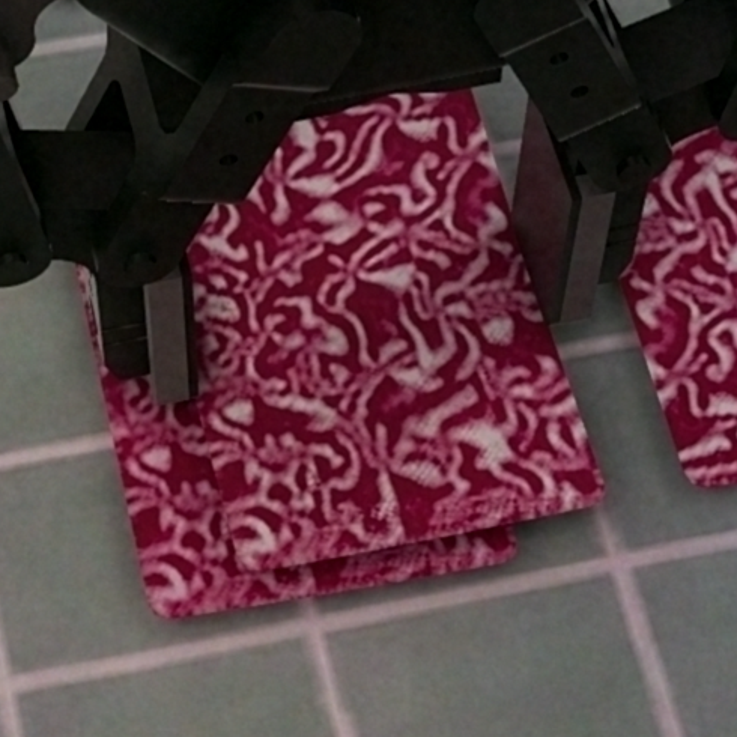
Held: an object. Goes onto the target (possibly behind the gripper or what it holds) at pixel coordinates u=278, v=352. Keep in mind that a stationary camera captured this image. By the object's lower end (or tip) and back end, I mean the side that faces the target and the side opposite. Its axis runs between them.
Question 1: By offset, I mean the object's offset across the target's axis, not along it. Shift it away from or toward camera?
Toward

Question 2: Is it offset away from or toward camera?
Away

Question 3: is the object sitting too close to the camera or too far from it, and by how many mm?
too far from the camera, 6 mm

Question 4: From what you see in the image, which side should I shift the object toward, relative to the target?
The left

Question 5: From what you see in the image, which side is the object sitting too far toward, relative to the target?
The right
